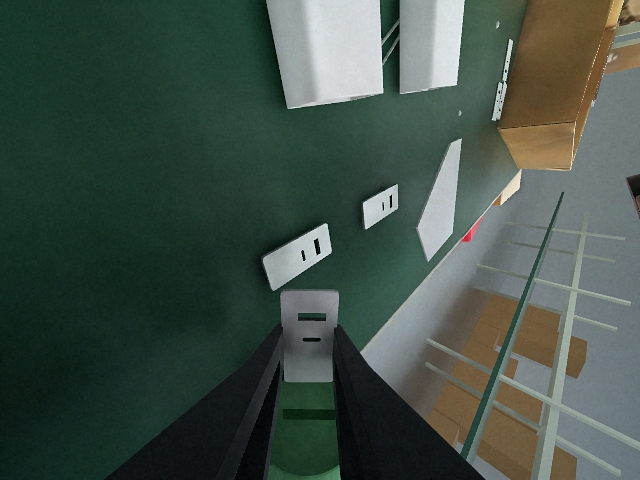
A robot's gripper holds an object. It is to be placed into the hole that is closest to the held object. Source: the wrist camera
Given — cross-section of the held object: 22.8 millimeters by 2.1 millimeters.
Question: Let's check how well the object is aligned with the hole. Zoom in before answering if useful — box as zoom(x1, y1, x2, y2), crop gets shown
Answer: zoom(180, 220, 430, 470)
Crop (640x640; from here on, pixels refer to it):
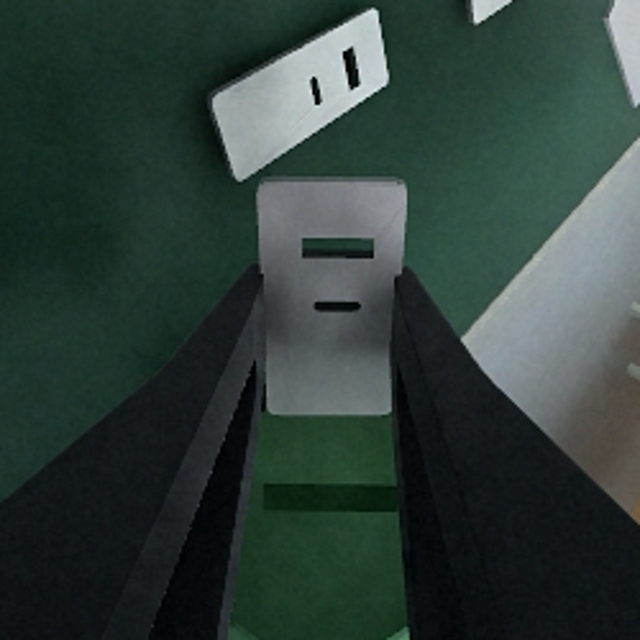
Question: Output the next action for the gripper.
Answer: Tilt the object's rear end 7 deg further from the camera, pivoting on its leading end. Shift the object 3 mm nearer to the camera. Then guide it straight in.
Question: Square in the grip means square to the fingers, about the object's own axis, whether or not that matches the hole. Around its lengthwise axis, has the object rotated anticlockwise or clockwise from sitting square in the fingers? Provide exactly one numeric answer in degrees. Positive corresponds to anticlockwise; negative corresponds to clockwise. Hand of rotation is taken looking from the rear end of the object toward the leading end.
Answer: 1
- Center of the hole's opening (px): (329, 497)
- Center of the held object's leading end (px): (329, 409)
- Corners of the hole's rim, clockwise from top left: (263, 483), (397, 485), (398, 512), (258, 510)
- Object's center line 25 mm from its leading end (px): (331, 308)
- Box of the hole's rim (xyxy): [258, 483, 398, 512]
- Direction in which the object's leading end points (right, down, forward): [-0.03, 0.92, 0.40]
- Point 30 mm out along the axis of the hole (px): (327, 369)
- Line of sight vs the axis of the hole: 37 deg
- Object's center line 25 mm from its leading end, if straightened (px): (328, 295)
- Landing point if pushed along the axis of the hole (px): (330, 484)
